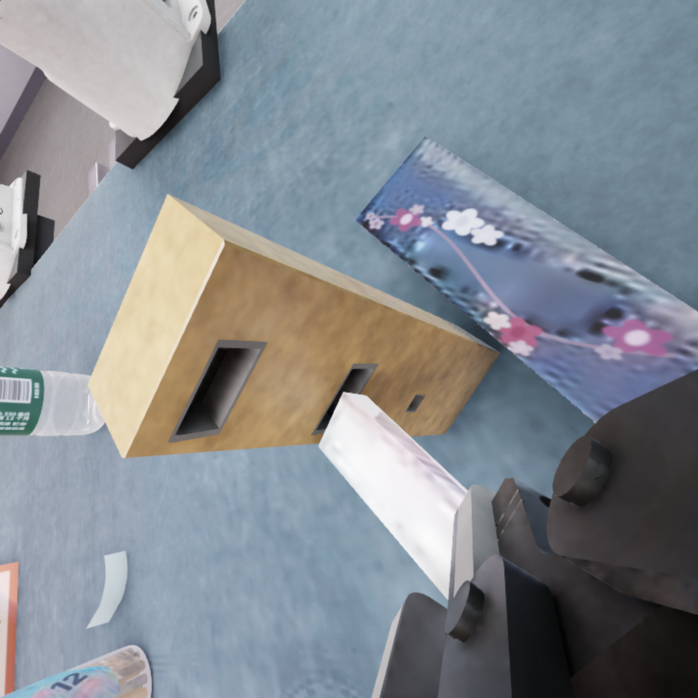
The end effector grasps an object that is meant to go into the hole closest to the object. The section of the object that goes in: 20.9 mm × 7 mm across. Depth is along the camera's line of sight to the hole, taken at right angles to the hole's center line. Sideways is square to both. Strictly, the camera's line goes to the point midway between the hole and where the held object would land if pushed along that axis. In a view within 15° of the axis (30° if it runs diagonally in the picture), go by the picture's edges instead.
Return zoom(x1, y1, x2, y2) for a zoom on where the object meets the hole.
zoom(240, 330, 540, 630)
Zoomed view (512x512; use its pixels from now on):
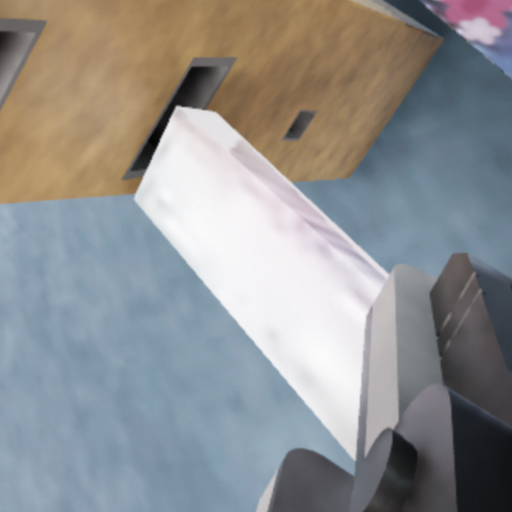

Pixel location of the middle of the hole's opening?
(179, 118)

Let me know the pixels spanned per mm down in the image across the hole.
5.3

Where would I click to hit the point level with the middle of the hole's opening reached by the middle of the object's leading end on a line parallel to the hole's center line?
(156, 139)

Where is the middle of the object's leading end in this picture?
(170, 153)

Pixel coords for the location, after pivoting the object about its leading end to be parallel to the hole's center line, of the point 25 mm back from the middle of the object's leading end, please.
(264, 247)

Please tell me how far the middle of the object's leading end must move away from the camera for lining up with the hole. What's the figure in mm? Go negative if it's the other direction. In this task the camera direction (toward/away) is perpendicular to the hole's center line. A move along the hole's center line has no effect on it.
0.8

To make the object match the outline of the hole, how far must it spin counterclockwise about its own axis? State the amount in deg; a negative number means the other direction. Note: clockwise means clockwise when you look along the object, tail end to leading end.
-1

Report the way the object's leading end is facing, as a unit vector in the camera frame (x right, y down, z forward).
[-0.50, -0.39, 0.77]

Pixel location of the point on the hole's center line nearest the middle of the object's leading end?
(193, 131)

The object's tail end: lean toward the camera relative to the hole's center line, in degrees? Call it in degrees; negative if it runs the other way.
16

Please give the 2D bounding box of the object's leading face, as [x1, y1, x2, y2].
[136, 105, 198, 197]

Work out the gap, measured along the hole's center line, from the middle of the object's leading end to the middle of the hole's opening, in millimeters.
4.1 mm
